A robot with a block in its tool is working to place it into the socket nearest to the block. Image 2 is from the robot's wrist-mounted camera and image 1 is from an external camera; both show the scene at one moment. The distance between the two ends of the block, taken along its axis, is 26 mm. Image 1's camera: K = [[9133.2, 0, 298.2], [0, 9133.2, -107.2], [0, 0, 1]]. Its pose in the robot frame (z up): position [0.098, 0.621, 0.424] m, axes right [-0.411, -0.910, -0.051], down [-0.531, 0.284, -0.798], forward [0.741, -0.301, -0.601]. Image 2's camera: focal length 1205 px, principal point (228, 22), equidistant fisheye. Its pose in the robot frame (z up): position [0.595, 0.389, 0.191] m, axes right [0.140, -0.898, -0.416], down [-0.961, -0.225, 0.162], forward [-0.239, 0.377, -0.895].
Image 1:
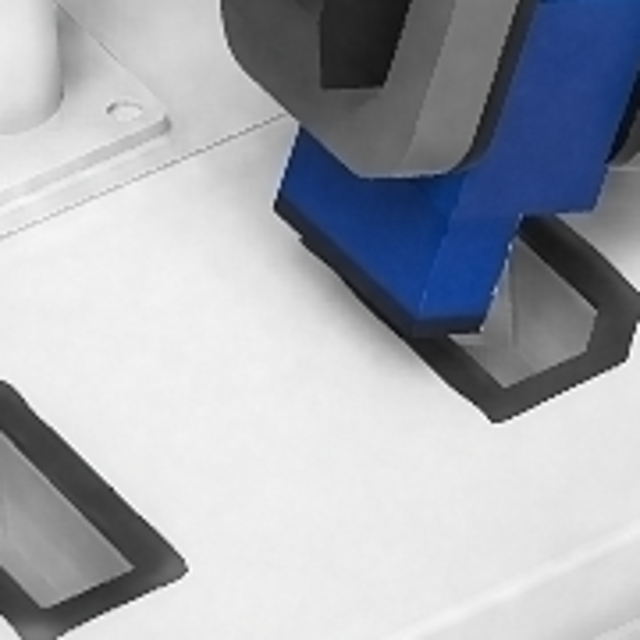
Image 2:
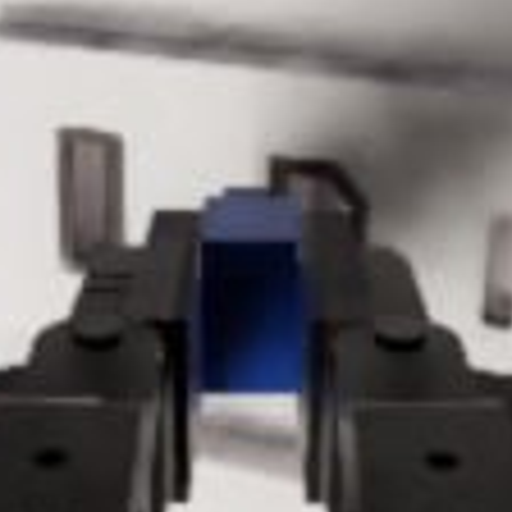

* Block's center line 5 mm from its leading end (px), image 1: (409, 204)
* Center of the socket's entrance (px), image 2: (315, 240)
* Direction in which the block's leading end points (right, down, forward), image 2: [0.03, -0.18, 0.98]
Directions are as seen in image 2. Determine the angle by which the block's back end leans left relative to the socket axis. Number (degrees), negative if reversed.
-23
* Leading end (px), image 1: (387, 269)
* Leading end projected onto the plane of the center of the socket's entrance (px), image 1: (391, 330)
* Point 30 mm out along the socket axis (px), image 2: (227, 319)
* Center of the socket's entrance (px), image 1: (490, 288)
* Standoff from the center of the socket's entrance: 0.52 cm
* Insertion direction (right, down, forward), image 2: [0.42, -0.16, 0.89]
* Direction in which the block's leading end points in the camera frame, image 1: [-0.28, 0.87, 0.39]
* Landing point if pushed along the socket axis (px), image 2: (265, 230)
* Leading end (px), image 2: (251, 242)
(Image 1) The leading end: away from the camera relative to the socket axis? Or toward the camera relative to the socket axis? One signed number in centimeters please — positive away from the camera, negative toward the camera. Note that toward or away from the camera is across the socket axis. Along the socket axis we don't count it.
-0.38
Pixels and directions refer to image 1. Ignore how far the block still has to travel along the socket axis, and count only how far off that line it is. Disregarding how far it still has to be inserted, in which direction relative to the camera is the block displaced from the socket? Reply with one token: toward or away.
toward
